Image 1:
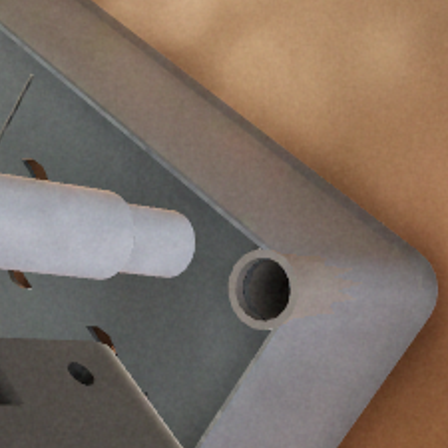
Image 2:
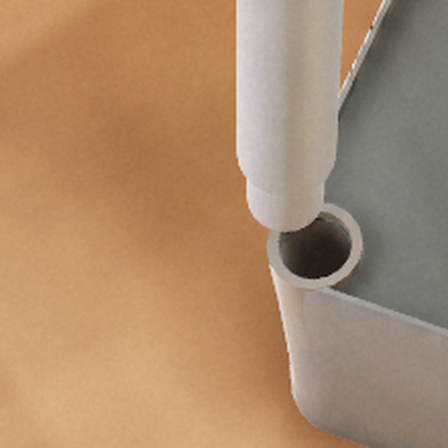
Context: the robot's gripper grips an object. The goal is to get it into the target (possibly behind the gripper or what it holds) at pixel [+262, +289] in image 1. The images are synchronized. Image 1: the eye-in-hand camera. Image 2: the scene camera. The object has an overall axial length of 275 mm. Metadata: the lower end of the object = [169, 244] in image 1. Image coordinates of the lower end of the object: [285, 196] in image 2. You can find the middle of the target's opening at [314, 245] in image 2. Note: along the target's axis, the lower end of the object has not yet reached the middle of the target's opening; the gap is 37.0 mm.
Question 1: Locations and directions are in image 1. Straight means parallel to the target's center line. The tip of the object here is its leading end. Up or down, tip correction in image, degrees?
Up 4°
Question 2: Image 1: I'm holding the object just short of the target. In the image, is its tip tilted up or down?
Down
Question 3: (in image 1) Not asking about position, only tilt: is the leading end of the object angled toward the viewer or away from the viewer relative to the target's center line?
Toward
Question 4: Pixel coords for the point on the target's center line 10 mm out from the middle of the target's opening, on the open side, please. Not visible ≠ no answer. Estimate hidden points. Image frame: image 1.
[235, 289]
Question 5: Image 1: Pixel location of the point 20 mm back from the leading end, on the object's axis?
[93, 234]
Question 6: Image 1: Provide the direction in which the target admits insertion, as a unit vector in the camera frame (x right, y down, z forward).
[0.72, 0.04, 0.69]
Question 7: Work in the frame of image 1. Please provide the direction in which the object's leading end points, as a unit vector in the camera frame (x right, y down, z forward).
[0.79, 0.11, 0.61]
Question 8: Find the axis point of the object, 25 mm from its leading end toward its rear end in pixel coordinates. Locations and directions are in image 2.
[286, 133]
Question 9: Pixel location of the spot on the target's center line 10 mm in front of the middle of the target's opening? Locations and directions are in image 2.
[308, 219]
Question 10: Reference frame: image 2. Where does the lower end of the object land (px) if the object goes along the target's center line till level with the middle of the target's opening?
[308, 293]
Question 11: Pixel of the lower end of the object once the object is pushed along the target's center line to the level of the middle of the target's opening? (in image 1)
[275, 247]
